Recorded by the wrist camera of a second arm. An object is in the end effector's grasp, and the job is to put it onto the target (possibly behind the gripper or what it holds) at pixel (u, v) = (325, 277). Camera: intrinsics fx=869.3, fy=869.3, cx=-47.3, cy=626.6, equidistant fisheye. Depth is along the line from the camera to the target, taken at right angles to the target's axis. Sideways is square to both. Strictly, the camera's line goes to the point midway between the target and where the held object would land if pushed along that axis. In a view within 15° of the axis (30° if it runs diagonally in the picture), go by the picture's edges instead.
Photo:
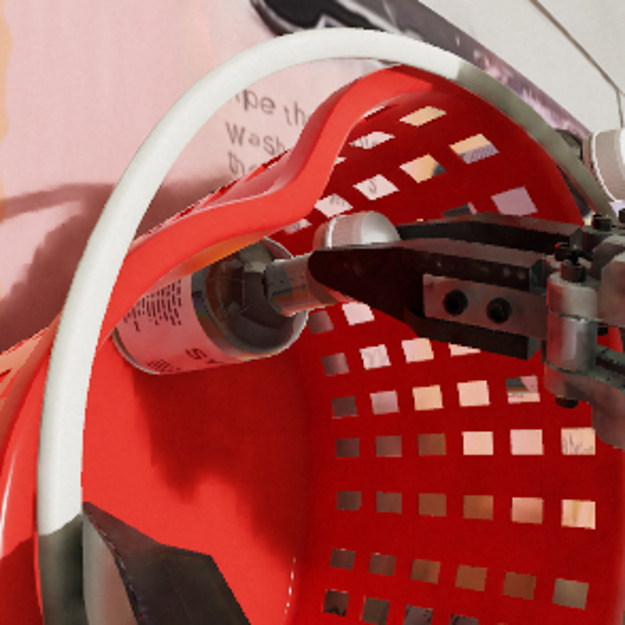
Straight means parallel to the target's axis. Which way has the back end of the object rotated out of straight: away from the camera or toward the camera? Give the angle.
Away from the camera, 8.3°

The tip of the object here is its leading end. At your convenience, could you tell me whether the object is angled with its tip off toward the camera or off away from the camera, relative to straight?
Toward

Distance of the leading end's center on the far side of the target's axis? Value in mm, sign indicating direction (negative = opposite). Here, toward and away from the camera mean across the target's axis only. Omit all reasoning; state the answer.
3.4

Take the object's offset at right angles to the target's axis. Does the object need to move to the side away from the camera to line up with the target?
No
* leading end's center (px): (337, 263)
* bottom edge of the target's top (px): (333, 305)
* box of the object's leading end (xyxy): [311, 223, 360, 303]
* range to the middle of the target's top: 23.2 cm
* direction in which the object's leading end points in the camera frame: [-0.48, -0.07, 0.87]
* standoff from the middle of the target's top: 2.4 mm
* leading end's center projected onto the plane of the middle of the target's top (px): (330, 264)
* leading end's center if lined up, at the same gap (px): (332, 276)
